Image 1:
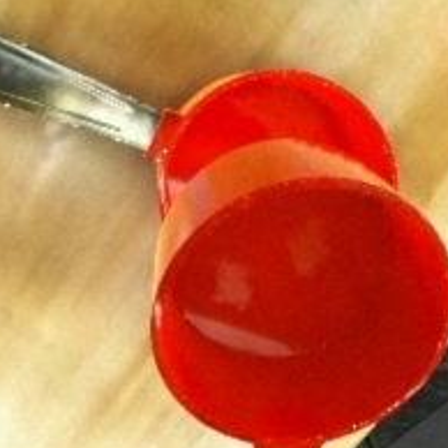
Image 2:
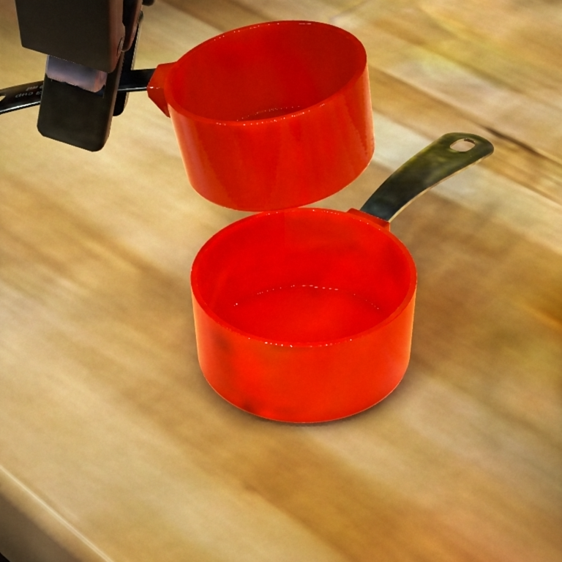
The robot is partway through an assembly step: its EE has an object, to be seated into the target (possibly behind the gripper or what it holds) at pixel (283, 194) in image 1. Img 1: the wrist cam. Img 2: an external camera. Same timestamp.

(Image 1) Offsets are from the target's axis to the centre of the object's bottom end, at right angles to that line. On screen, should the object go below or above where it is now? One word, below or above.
above
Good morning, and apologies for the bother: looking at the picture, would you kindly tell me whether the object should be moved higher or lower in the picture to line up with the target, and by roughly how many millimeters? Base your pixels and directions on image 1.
Higher, by 8.5 mm
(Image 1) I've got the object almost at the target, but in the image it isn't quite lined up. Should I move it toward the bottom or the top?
top
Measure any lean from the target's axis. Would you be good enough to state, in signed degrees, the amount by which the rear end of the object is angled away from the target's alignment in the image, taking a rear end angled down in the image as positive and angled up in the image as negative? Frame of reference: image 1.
+9°
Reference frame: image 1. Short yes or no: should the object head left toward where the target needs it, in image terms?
No
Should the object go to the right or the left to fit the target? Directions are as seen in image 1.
It should go to the right.
